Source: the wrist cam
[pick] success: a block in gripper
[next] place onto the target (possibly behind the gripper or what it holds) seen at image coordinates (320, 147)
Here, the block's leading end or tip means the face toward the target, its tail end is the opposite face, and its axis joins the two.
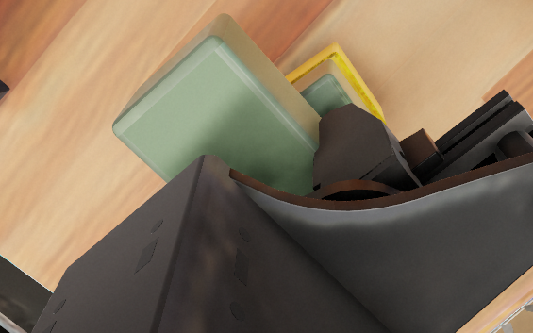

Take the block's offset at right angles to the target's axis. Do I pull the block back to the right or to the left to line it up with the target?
right

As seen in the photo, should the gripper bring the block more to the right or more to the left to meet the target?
It should bring it more to the right.

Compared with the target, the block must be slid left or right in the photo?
Right

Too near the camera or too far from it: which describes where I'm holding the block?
Too far from it.

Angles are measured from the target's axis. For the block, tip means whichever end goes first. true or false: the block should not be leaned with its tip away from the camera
false

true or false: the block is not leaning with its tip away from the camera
true

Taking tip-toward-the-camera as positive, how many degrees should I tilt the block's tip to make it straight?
-5 degrees

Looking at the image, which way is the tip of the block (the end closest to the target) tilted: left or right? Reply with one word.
left

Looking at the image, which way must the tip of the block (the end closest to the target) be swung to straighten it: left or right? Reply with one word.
right

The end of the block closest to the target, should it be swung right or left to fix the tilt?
It should be swung right.
